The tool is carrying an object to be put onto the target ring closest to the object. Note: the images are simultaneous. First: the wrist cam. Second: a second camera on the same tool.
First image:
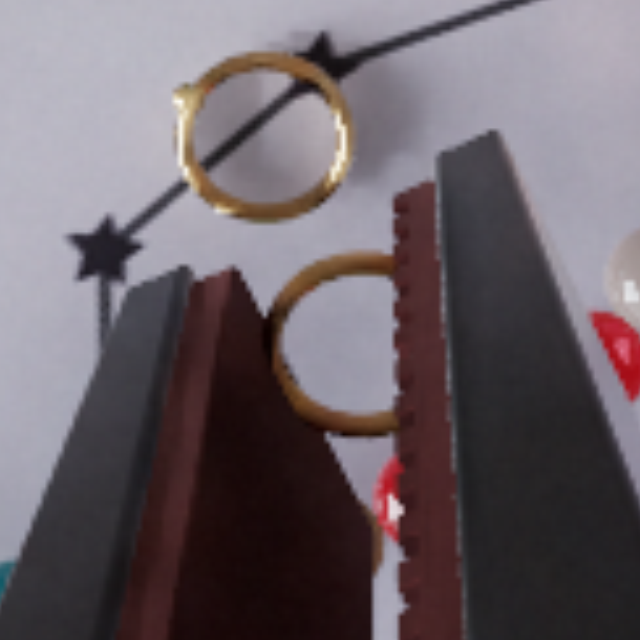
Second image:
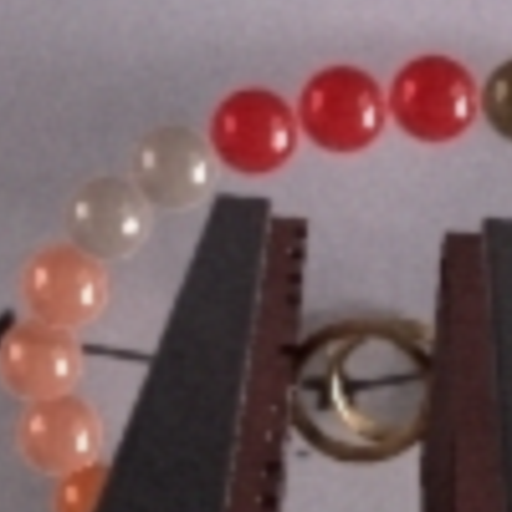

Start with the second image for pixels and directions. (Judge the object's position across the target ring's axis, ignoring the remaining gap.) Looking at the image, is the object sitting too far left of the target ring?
Yes
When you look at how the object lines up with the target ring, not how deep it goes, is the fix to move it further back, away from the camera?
Yes
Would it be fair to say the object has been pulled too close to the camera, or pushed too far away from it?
pulled
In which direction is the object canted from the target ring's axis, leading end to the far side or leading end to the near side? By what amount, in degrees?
Far side, 3°
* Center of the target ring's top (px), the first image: [258, 139]
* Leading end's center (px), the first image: [366, 332]
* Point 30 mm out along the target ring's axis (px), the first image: [230, 307]
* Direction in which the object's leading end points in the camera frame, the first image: [-0.04, -0.30, 0.95]
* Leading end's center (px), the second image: [357, 386]
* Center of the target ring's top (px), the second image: [397, 391]
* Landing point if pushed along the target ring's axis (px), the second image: [363, 293]
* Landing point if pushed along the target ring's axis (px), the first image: [367, 234]
